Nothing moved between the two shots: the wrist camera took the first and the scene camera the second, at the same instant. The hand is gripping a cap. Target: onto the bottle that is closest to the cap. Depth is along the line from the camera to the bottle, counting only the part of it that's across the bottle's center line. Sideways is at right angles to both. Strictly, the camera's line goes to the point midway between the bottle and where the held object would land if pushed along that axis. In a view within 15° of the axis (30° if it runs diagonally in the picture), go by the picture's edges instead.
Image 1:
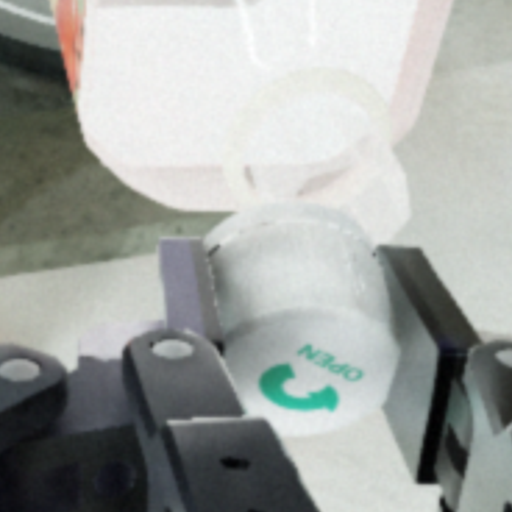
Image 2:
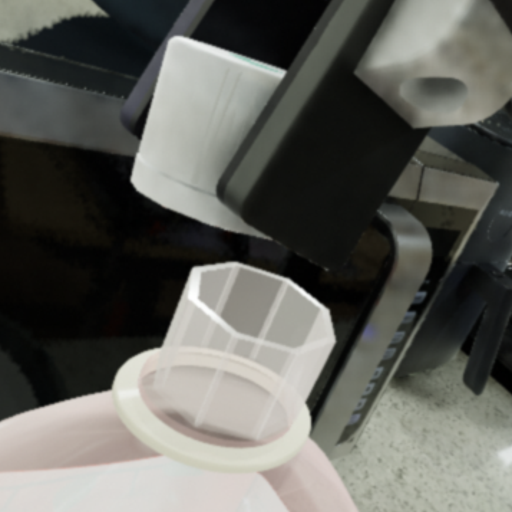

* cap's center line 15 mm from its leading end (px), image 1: [291, 338]

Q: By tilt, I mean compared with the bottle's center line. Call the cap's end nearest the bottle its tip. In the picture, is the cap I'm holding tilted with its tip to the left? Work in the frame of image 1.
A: No

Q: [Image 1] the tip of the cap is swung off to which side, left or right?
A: right
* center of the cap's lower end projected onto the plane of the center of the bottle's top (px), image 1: [268, 235]
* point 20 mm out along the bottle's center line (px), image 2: [313, 193]
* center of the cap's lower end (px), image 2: [234, 209]
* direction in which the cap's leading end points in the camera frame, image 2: [-0.33, 0.90, 0.29]
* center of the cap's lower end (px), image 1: [281, 271]
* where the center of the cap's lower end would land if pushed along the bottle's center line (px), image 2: [214, 259]
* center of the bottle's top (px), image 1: [342, 216]
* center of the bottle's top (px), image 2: [264, 304]

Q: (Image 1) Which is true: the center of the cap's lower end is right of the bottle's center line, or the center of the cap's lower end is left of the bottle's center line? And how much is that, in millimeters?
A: left, 13 mm

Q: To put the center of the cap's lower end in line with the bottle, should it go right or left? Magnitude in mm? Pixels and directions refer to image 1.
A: right, 13 mm

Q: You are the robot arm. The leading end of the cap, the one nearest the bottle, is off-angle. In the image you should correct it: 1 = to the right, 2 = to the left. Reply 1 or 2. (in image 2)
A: 2

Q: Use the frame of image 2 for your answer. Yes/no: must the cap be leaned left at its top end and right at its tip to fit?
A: no
